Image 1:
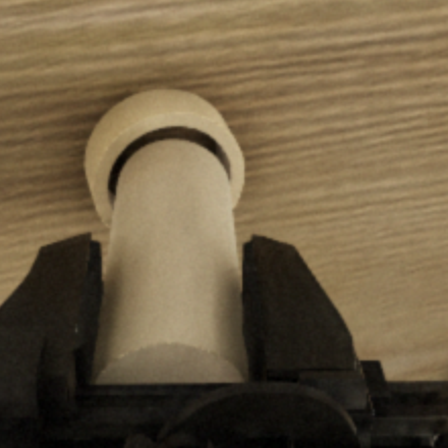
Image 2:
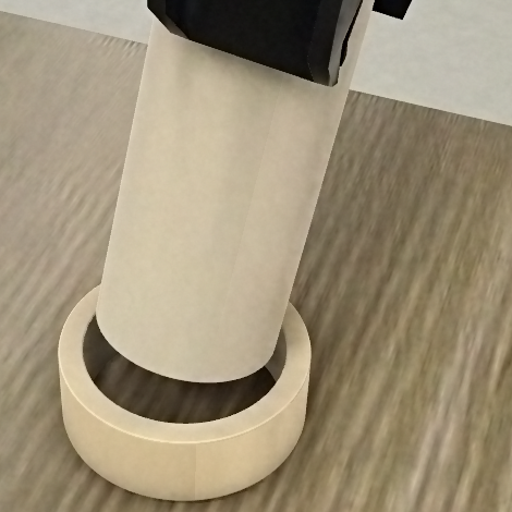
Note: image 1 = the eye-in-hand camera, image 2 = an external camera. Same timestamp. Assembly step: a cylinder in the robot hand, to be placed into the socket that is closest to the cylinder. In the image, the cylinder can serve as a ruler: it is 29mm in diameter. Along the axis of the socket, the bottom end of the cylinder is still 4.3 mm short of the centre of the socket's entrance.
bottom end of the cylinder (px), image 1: (173, 191)
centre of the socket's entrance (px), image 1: (170, 183)
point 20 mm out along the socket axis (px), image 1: (188, 224)
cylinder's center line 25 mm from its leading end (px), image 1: (172, 236)
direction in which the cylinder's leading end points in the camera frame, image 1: [-0.02, -0.49, 0.87]
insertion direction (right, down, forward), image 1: [-0.25, -0.56, 0.79]
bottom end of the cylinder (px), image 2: (186, 325)
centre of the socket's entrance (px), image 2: (185, 344)
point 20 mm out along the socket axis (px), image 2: (185, 252)
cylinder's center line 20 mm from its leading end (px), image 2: (211, 220)
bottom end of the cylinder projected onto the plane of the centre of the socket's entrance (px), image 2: (186, 344)
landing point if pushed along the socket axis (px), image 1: (169, 183)

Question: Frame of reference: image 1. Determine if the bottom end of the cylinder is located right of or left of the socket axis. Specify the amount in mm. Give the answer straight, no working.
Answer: 0 mm

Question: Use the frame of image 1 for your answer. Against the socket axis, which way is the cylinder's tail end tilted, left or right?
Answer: left

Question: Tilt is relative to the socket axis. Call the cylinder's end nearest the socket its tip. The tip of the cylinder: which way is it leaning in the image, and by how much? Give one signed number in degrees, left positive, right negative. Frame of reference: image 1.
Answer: -10°

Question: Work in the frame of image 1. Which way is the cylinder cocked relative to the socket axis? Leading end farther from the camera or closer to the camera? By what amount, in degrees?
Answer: 10° farther

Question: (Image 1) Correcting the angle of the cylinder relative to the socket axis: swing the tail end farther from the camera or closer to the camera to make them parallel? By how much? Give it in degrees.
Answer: 10° farther

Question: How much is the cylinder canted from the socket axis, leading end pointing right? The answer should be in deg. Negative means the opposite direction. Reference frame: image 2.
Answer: -11

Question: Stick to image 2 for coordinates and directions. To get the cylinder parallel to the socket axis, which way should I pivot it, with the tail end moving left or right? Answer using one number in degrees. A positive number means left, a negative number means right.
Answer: 11

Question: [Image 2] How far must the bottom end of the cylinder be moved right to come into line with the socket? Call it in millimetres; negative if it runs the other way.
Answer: 0

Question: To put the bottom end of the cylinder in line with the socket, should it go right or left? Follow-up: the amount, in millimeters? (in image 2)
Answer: 0 mm
